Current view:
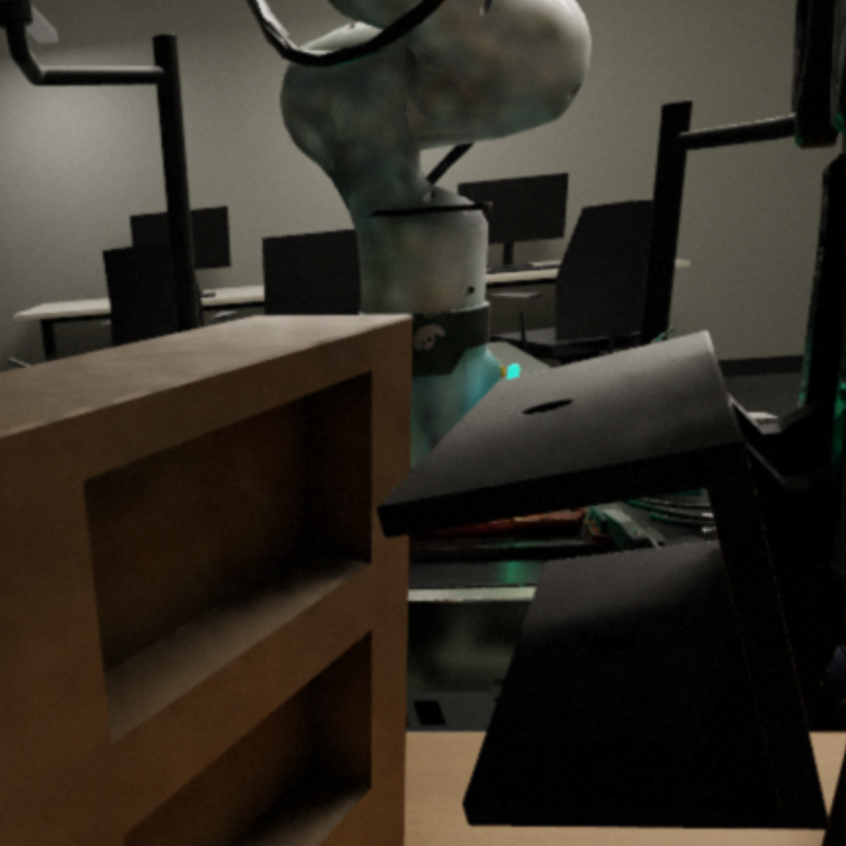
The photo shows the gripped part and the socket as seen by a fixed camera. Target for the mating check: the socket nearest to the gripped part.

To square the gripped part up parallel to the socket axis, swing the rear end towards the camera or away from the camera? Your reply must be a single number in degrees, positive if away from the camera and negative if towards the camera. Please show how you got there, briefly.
If it were straight, the gripped part would be seen about 72° from end-on
It's seen about 77° from end-on
Its rear end leans 77 - 72 = 5° away from the camera, so its leading end points towards the camera
=> -5
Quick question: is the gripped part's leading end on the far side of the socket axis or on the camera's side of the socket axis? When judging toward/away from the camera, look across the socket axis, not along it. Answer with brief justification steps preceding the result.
Leading end at (485, 551), socket at (261, 529)
Gap along the axis ≈ 37.0 mm
Pushed straight in, it lands at (260, 513)
Its miss has a component of 3.6 px towards the camera
Scale that way ≈ 3.23 px/mm
Offset = 3.6 / 3.23 = 1.1 mm
=> camera's side
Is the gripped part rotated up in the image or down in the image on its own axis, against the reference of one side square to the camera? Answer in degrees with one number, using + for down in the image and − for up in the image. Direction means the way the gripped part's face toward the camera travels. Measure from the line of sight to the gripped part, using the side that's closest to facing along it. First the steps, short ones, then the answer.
Across its leading end, its midline runs from (450, 425) to (518, 670)
Square to the camera, that would run from (459, 423) to (511, 681)
So it's rolled about 17° down in the image
=> 17
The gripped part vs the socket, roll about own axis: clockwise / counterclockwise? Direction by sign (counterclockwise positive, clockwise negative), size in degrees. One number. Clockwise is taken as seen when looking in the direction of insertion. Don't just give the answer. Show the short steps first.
Across its leading end, its midline runs from (450, 425) to (518, 670)
Matched to the socket, that would run from (450, 425) to (518, 670)
So it's rolled about 0°
=> 0
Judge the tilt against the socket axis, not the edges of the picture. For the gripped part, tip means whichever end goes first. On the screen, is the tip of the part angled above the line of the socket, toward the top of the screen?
No
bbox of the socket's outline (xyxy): [81, 370, 372, 744]
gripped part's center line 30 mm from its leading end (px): (746, 508)
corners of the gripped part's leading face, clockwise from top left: (371, 501), (496, 381), (548, 578), (466, 825)
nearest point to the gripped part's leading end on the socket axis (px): (484, 569)
